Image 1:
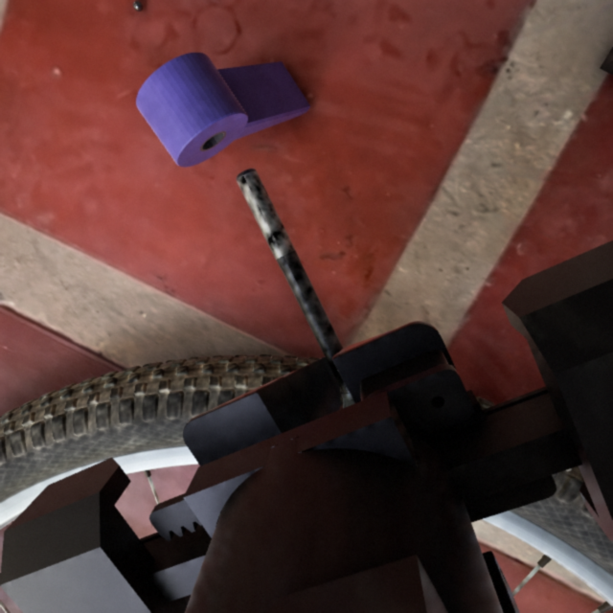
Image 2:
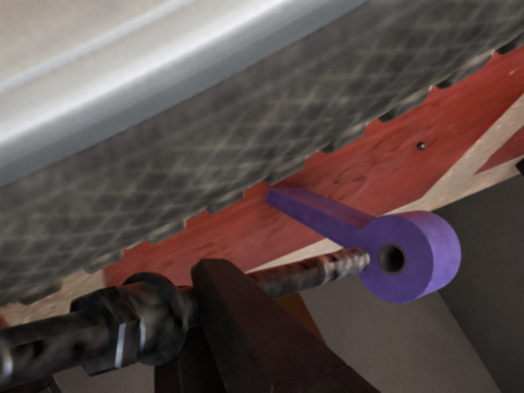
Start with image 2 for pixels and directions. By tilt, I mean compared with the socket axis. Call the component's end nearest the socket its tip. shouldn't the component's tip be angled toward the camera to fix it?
yes

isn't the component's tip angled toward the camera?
no

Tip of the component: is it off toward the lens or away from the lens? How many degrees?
Away from the lens, 8°

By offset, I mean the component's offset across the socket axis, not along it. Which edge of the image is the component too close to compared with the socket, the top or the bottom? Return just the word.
top

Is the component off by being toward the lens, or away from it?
Away from the lens, 3.8 mm.

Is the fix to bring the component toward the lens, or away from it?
Toward the lens, 3.8 mm.

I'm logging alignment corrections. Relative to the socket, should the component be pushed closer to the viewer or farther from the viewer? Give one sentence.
It should be pushed closer to the viewer.
